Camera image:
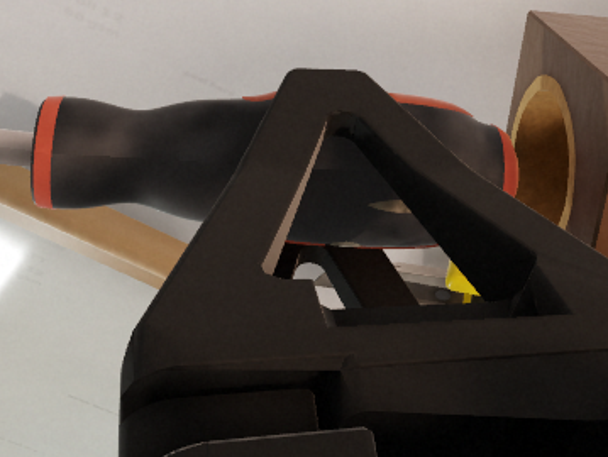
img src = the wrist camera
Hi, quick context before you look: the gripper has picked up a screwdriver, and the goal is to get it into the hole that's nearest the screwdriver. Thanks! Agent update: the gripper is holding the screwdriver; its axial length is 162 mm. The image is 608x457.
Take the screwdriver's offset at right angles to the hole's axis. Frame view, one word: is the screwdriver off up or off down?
down

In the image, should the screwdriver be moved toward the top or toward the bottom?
Top

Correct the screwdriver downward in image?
No

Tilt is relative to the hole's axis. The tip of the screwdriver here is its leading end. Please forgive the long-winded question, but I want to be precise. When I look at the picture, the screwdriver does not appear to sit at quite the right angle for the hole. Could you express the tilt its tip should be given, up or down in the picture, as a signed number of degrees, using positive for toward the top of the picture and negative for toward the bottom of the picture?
+2°

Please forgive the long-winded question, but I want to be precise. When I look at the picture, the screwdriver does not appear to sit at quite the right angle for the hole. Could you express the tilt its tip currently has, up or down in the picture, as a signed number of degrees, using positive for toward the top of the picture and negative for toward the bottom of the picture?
-2°

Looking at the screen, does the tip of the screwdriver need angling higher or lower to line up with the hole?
Higher

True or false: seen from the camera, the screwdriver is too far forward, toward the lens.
True

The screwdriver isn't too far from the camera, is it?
No, it isn't.
